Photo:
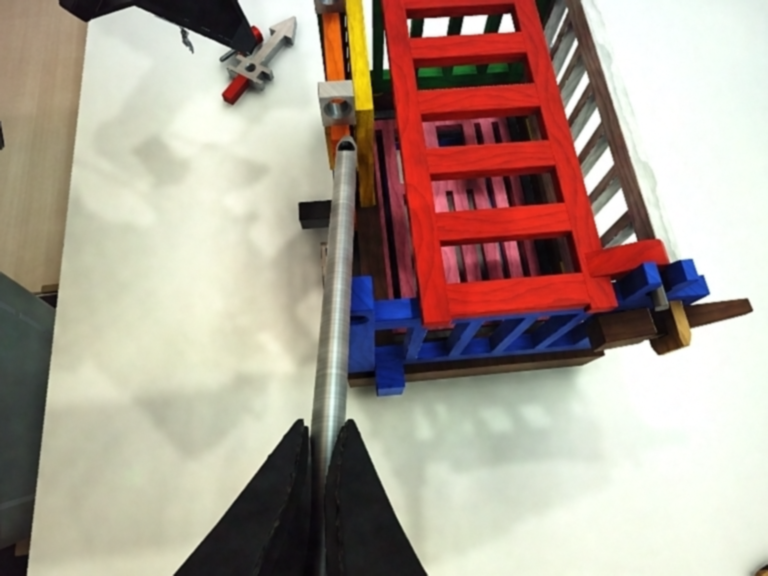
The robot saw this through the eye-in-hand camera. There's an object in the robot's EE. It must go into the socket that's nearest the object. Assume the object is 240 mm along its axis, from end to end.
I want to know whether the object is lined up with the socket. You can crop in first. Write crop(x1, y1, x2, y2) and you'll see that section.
crop(280, 70, 420, 210)
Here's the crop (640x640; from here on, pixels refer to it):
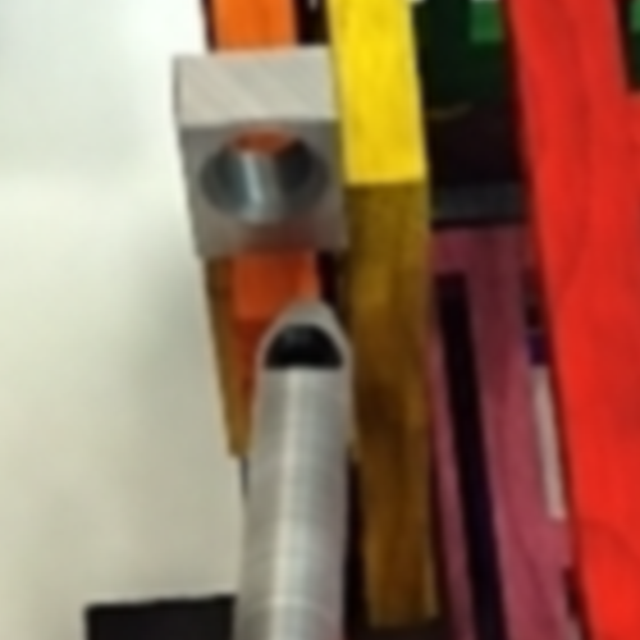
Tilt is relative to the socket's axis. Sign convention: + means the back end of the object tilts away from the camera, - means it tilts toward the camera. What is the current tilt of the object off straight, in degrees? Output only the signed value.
-20
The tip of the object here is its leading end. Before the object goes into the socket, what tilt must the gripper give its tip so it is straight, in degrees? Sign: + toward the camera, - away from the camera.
+20°
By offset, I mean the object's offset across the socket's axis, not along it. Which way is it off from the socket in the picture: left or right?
Right
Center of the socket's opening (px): (264, 177)
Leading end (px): (308, 319)
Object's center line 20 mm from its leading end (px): (299, 459)
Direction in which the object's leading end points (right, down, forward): [-0.01, -0.76, 0.65]
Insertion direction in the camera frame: [-0.09, -0.94, 0.34]
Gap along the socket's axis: 15.3 mm
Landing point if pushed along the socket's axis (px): (296, 176)
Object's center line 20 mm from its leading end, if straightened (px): (324, 519)
